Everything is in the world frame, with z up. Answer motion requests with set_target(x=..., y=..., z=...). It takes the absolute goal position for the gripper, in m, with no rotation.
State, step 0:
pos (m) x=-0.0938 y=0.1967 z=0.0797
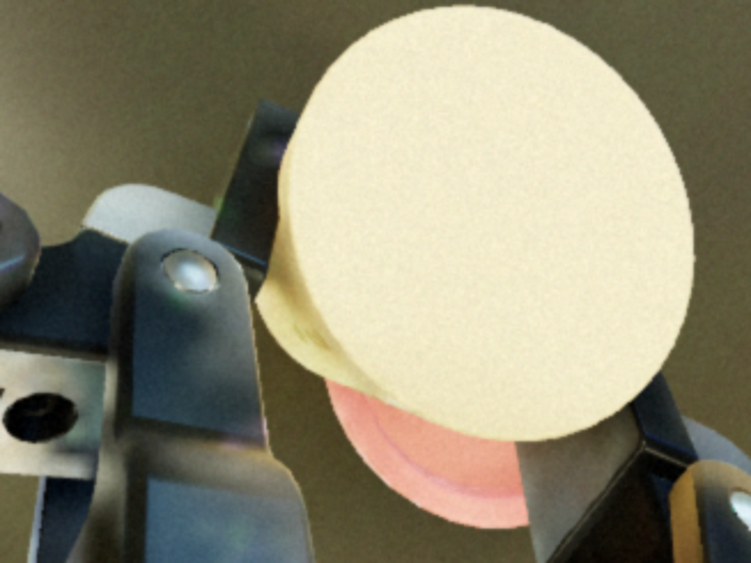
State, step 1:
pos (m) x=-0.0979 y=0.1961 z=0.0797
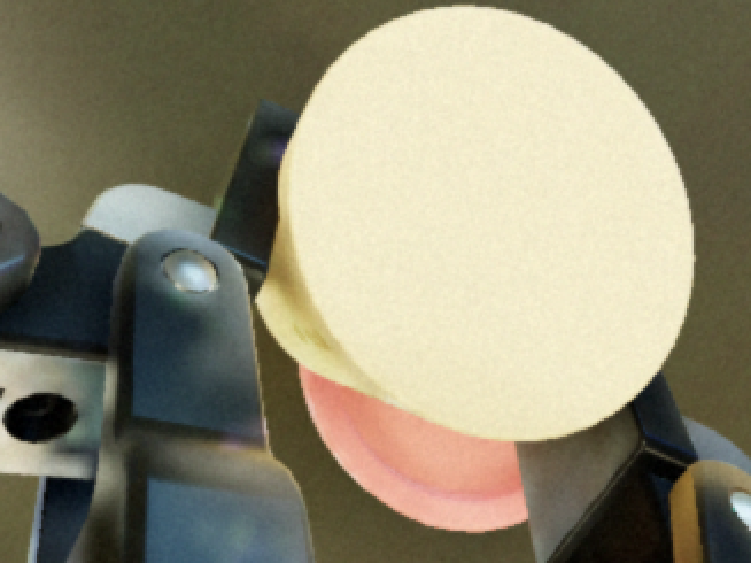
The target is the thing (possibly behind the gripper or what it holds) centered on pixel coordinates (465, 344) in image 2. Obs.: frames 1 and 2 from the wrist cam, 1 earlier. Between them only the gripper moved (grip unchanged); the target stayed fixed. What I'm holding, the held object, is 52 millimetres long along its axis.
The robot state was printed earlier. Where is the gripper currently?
x=-0.0979 y=0.1961 z=0.0797
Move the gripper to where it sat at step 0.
set_target(x=-0.0938, y=0.1967, z=0.0797)
